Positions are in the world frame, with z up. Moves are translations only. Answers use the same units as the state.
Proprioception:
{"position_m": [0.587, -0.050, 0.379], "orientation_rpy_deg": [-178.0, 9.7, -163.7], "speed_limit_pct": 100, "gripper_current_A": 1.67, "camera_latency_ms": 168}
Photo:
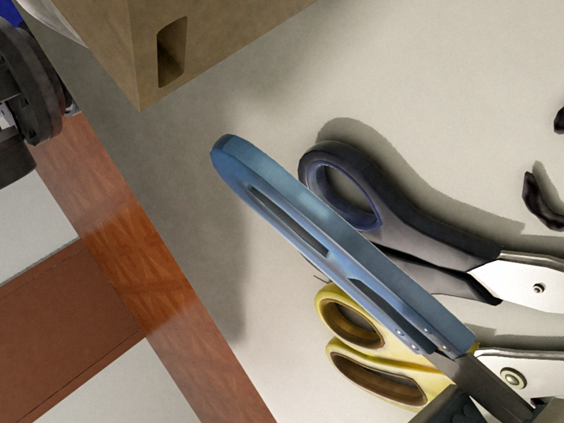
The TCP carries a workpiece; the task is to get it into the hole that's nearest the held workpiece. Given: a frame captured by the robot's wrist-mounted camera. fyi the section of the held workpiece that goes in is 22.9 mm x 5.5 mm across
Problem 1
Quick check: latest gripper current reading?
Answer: 1.67 A

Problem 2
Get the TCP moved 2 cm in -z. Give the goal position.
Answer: [0.587, -0.050, 0.359]
